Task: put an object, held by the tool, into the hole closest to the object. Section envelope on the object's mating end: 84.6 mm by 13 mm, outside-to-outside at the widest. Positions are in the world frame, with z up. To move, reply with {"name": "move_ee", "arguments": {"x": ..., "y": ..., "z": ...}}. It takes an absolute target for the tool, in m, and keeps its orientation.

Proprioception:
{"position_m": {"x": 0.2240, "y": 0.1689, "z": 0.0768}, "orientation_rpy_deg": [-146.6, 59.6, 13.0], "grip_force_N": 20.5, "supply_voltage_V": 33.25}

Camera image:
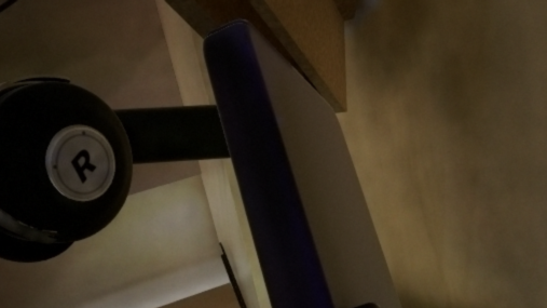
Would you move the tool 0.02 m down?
{"name": "move_ee", "arguments": {"x": 0.2240, "y": 0.1689, "z": 0.0568}}
